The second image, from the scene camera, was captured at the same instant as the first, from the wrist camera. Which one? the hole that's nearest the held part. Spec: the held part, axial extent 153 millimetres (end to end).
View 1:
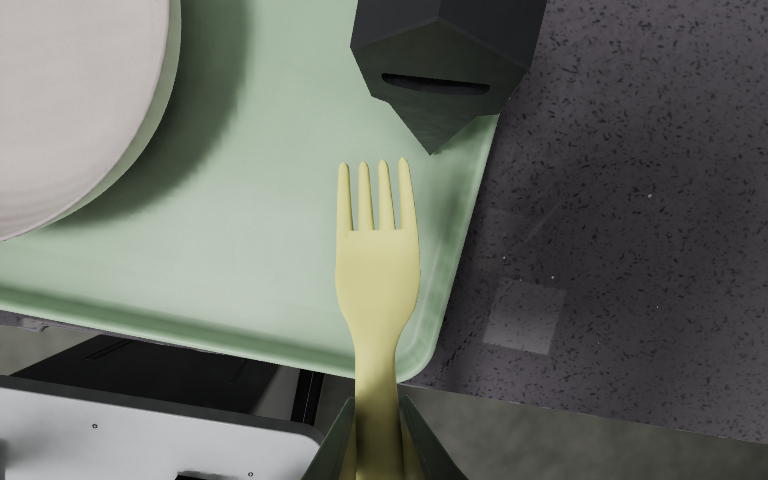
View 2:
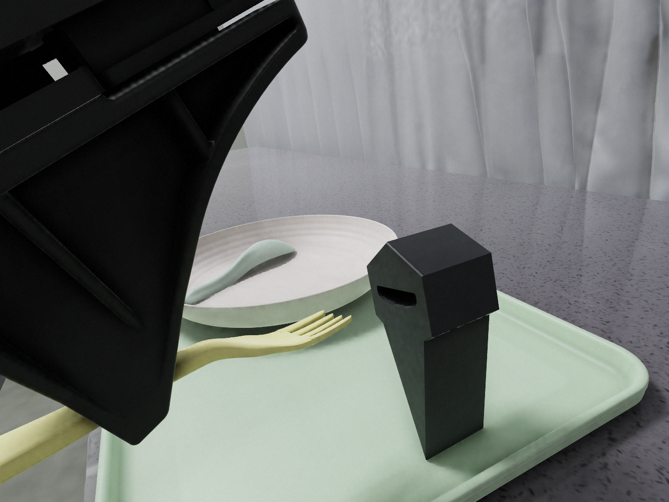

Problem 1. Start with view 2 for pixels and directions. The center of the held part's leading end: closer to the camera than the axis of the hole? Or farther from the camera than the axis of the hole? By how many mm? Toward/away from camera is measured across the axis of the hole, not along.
14.0 mm farther

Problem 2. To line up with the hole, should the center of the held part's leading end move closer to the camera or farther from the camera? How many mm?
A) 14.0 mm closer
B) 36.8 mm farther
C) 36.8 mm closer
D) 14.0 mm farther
A

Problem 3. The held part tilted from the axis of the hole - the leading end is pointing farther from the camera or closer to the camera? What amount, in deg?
12° farther

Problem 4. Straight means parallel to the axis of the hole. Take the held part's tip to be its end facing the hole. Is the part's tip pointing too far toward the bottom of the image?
No

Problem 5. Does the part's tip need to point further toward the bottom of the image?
Yes

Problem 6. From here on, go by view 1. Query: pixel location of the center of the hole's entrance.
(433, 86)

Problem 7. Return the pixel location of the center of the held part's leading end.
(373, 160)

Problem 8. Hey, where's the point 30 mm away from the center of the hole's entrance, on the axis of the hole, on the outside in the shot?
(410, 195)

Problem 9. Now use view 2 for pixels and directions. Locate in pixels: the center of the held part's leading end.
(337, 316)

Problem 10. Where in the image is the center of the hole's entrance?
(396, 298)

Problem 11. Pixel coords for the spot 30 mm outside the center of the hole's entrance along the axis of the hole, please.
(331, 321)

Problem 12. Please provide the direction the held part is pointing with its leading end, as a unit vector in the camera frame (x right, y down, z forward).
[0.75, -0.31, 0.59]

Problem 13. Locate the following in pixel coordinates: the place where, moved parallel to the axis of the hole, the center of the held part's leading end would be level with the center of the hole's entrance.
(380, 301)

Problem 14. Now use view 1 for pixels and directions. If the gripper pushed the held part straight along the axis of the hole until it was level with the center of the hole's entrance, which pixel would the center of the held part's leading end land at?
(387, 86)

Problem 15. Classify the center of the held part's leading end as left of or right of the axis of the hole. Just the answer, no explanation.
Left

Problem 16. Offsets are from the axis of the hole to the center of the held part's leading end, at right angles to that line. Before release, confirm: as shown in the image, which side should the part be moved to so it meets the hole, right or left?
Right

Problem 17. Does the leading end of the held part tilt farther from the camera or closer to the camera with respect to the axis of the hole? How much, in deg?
1° closer
